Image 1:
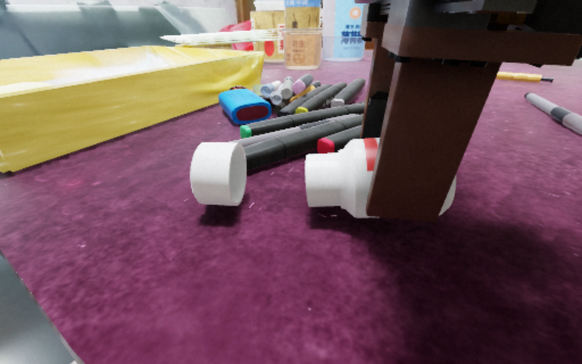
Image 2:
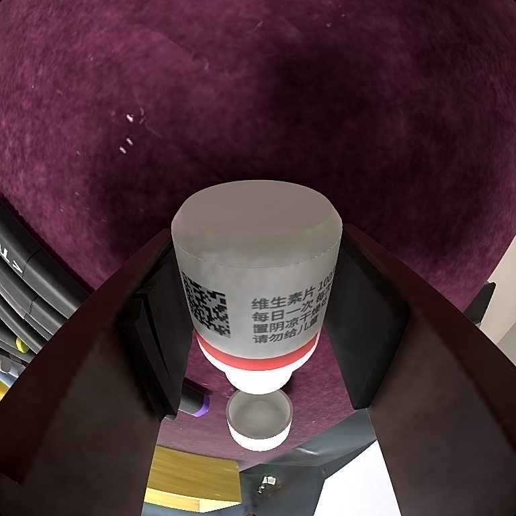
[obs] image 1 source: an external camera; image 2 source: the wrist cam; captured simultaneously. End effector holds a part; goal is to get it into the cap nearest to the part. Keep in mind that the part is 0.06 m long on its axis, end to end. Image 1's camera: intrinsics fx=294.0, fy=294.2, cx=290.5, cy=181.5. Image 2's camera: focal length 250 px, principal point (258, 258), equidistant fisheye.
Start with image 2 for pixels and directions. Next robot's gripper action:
Swing the part's rear end 6° away from the camera, pivoting on its leading end. Move the part 1.7 mm toward the camera. Then guide it straight in.
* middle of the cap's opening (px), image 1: (238, 174)
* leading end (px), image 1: (308, 180)
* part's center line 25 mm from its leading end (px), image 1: (362, 178)
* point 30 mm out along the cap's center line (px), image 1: (300, 177)
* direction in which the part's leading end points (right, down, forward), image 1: [-0.99, 0.04, 0.15]
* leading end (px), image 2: (258, 363)
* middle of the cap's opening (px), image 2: (259, 409)
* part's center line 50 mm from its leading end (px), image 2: (257, 241)
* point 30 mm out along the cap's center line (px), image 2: (258, 373)
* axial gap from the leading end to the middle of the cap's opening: 33.9 mm
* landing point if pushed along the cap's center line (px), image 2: (259, 406)
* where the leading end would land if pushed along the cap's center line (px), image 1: (238, 177)
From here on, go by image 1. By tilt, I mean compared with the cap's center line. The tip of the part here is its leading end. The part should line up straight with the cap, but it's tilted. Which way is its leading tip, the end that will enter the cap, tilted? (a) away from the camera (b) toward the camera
a
